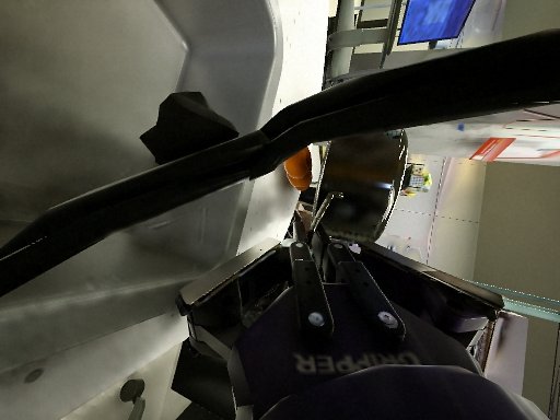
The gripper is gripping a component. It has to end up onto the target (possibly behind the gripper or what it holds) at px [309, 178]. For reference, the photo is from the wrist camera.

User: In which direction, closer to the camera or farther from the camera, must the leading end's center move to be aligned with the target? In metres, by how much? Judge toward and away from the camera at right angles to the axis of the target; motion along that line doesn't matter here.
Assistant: Can't tell exactly from this view: probably between 0.015 m closer and 0.011 m farther. I'd look again from closer, or from another side.

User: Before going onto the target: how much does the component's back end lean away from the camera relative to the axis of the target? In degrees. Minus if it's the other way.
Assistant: 1.1

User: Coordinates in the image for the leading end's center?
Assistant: (326, 178)

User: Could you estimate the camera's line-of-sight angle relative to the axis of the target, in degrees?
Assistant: 79.0°

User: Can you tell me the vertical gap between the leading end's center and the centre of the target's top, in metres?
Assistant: 0.017 m

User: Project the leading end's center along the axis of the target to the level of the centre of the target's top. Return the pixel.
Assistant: (310, 176)

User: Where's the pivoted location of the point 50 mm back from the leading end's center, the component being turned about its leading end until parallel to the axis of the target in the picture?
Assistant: (376, 185)
